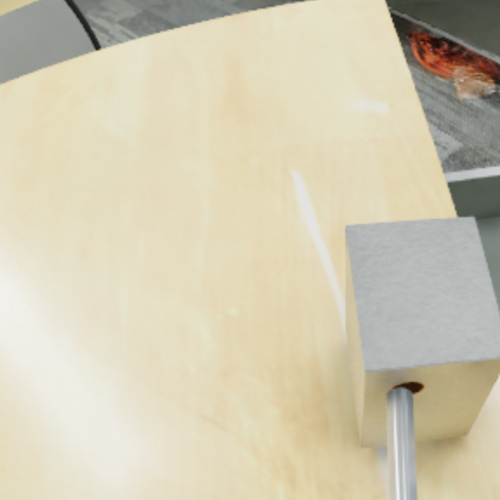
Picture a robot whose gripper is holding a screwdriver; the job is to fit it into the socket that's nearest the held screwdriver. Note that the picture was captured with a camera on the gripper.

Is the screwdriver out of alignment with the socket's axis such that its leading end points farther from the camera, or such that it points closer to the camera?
Farther
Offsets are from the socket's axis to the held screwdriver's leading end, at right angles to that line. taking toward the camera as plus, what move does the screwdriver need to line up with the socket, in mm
-3.5 mm
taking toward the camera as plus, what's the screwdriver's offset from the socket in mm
+3.5 mm
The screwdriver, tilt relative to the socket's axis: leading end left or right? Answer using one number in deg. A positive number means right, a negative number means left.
6
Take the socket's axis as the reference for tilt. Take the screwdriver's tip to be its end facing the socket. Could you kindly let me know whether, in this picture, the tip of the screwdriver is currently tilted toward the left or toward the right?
The tip is tilted toward the right.
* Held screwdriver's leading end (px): (399, 393)
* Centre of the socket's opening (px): (407, 389)
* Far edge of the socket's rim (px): (408, 395)
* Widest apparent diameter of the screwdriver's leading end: 27 px
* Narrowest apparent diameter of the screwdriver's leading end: 14 px
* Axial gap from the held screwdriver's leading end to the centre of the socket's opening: 2.4 mm
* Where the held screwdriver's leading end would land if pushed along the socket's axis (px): (398, 386)
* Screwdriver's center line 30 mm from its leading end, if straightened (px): (415, 491)
